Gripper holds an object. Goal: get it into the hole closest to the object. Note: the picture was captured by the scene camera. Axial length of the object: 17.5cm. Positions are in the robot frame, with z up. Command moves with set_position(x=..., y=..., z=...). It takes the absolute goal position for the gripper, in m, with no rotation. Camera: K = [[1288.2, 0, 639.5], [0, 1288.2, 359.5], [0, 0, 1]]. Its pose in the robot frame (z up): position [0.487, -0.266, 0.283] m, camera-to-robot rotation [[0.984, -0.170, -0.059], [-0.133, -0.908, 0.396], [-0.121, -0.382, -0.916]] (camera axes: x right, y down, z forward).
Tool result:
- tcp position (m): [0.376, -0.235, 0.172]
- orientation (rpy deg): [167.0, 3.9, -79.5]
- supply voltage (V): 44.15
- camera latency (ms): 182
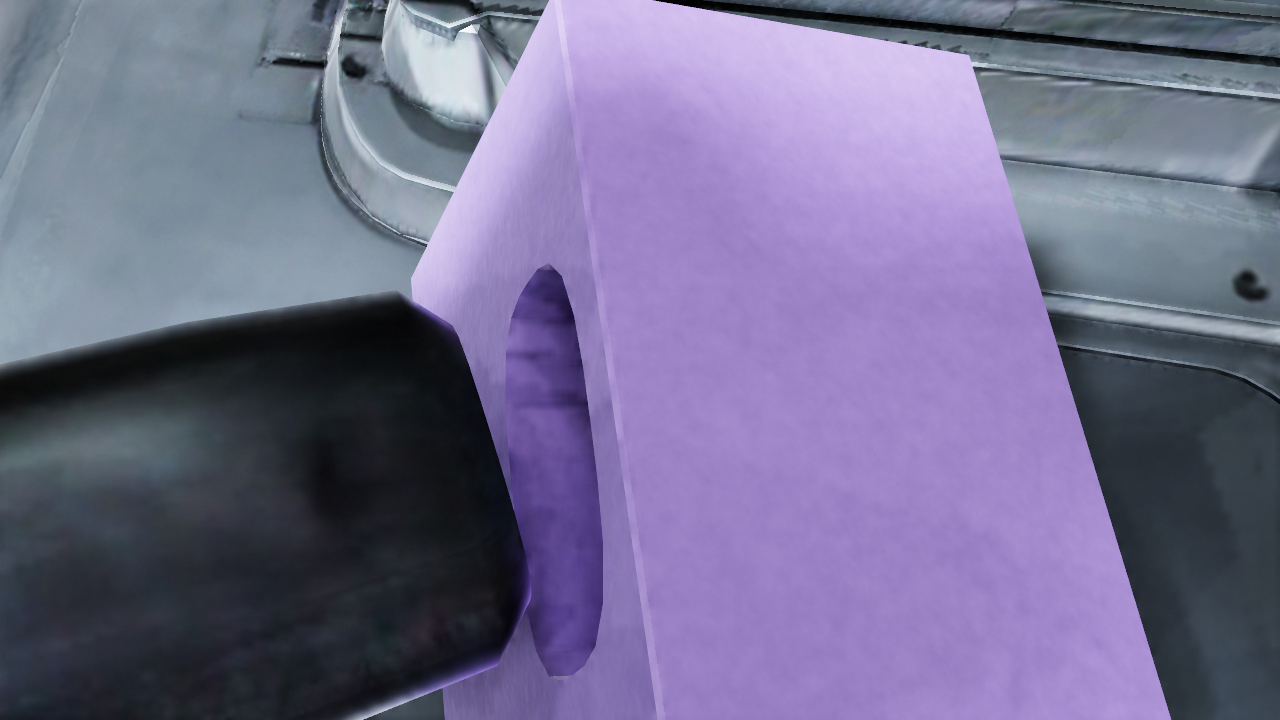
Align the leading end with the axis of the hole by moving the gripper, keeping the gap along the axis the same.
set_position(x=0.376, y=-0.235, z=0.172)
